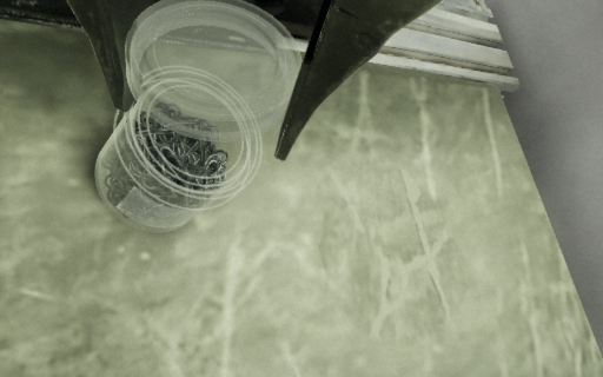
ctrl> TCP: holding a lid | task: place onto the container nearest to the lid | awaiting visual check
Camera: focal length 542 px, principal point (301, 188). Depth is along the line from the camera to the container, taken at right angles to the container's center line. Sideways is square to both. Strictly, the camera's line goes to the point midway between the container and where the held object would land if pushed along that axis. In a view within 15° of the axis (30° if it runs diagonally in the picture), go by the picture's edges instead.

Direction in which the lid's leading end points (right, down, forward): [-0.23, 0.53, 0.81]
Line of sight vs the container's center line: 37°
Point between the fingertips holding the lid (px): (199, 136)
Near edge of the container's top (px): (164, 169)
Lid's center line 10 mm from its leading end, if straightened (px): (226, 60)
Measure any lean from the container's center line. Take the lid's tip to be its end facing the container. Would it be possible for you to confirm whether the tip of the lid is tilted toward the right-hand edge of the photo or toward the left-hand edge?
It is tilted toward the right-hand edge.
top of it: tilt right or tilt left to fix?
right
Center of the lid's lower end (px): (214, 76)
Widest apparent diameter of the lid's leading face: 171 px
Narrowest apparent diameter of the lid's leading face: 122 px
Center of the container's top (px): (198, 129)
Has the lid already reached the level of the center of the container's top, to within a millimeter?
No
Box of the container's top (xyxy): [138, 75, 251, 186]
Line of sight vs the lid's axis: 44°
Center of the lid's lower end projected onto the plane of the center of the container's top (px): (180, 116)
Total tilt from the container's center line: 21°
